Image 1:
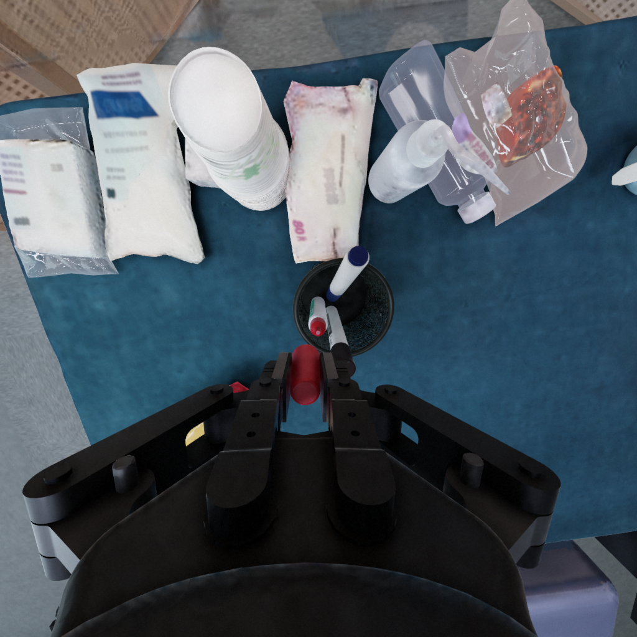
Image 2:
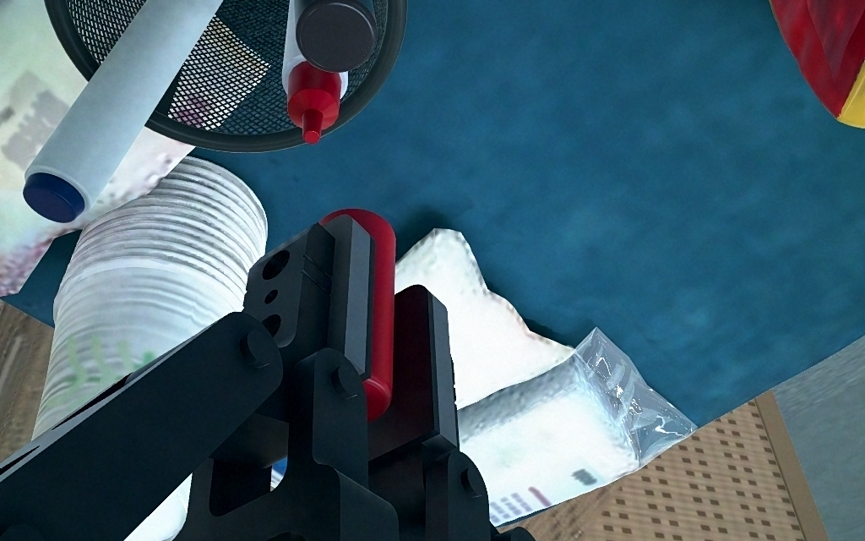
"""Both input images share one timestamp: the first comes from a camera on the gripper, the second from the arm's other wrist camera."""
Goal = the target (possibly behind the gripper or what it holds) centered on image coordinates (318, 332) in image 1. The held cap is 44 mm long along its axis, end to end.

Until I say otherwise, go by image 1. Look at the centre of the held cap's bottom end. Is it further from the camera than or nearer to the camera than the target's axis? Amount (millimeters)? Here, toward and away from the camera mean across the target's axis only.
further, 5.8 mm
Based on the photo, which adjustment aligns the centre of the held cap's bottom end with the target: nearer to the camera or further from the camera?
nearer
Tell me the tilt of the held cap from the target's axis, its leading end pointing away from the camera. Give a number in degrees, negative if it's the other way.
-1.3
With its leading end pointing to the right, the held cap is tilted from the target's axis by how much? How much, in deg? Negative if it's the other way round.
0.1
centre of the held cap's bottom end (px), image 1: (305, 357)
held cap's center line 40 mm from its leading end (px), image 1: (305, 389)
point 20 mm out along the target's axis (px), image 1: (319, 341)
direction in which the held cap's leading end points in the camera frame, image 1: [-0.04, -0.26, 0.97]
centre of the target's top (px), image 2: (311, 137)
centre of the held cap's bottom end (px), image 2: (353, 240)
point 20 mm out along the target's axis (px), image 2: (305, 190)
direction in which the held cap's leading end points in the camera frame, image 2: [-0.05, -0.67, 0.74]
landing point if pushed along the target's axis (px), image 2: (357, 148)
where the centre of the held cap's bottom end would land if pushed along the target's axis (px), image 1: (306, 340)
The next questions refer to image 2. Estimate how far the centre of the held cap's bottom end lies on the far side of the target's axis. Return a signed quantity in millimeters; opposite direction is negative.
1.9
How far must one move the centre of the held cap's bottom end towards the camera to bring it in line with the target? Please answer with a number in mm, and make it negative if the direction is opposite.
1.9
